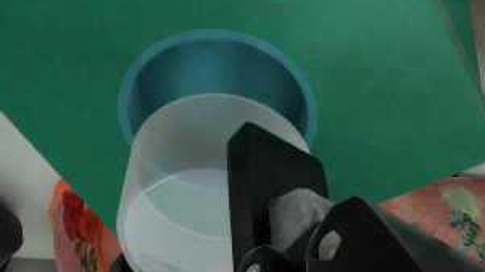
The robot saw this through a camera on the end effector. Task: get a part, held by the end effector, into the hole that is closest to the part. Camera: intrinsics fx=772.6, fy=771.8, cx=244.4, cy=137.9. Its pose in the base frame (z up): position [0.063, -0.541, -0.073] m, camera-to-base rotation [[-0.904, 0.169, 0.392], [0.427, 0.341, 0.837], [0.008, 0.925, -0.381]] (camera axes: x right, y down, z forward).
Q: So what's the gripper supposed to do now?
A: Shift the part 2.5 mm left and 4.6 mm towards the camera. Then slide it straight in.
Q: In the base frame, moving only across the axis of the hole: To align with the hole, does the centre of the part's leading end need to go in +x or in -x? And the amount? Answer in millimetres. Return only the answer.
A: 0.0 mm
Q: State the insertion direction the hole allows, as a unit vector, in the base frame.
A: [0.17, 0.48, -0.86]
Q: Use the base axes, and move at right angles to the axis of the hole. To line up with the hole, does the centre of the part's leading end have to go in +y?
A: no
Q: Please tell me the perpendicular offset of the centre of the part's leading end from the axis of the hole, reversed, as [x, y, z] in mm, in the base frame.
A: [0.0, -4.6, -2.6]
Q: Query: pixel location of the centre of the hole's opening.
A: (217,118)
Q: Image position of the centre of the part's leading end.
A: (221,171)
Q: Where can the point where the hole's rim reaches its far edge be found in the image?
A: (210,187)
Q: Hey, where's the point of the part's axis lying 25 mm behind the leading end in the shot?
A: (212,240)
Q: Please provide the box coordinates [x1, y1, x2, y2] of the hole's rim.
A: [127, 38, 308, 188]
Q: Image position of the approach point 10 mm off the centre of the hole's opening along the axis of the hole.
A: (214,141)
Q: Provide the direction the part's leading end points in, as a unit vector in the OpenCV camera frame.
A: [0.06, -0.58, 0.81]
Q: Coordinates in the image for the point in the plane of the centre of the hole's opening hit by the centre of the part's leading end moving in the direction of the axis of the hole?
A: (225,133)
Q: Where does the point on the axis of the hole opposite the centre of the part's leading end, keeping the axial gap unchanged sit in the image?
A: (213,155)
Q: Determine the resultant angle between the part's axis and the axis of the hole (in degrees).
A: 2°
